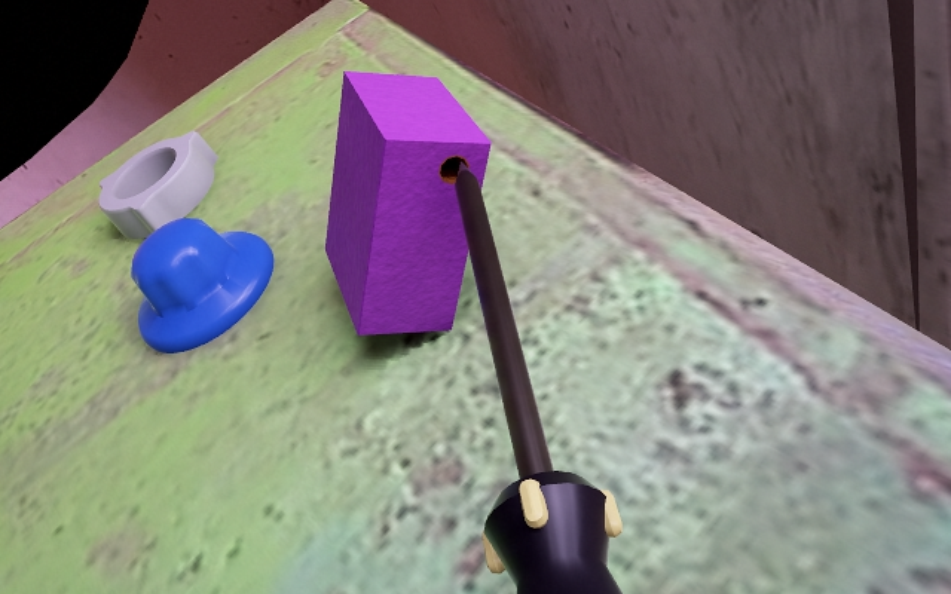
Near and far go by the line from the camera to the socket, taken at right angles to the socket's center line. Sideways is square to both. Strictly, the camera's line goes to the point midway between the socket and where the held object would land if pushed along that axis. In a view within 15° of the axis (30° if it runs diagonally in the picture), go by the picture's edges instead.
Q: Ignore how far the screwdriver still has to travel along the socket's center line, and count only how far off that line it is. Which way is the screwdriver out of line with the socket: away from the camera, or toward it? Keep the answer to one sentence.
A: It is out of line toward the camera.
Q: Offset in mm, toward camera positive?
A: 3 mm
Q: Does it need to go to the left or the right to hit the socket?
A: left
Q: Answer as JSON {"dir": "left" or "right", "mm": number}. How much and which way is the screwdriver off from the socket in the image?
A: {"dir": "right", "mm": 3}
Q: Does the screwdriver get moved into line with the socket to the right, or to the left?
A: left
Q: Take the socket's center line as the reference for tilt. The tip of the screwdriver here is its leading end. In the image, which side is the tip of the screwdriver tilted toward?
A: Right
